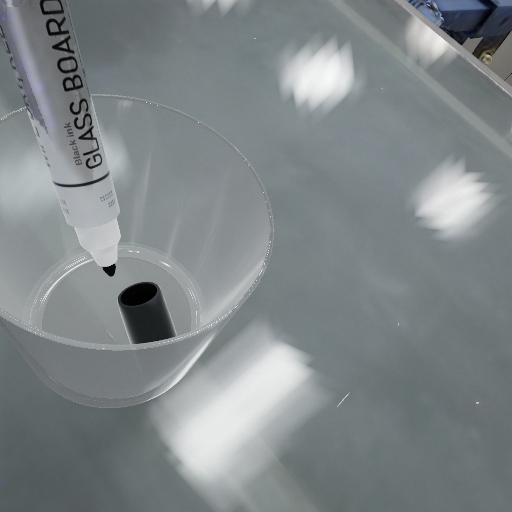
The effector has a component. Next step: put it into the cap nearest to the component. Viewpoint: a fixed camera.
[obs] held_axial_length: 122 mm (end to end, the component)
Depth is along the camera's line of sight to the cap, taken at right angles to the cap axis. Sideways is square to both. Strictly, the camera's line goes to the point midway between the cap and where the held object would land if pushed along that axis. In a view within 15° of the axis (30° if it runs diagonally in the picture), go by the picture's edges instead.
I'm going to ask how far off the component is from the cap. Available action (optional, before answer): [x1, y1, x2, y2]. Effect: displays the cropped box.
[30, 180, 210, 360]
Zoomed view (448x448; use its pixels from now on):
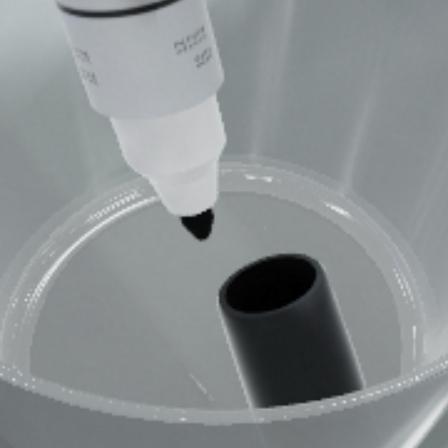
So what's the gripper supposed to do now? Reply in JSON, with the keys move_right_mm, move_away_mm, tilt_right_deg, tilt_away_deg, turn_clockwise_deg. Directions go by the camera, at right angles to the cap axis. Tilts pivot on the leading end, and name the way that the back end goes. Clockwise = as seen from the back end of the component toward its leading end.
{"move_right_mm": 6.5, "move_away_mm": 0.7, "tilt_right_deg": -3, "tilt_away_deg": 6, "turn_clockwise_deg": 0}
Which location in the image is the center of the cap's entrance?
(271, 284)
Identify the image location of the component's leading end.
(203, 238)
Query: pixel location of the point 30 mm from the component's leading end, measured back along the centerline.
(145, 44)
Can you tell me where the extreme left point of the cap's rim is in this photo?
(225, 300)
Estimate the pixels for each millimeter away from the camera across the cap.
3.7
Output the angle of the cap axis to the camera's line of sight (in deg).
57°
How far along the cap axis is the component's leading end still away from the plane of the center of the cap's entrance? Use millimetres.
11.4 mm
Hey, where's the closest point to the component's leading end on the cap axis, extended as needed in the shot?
(249, 220)
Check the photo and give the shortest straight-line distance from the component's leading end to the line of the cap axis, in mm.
6.6 mm
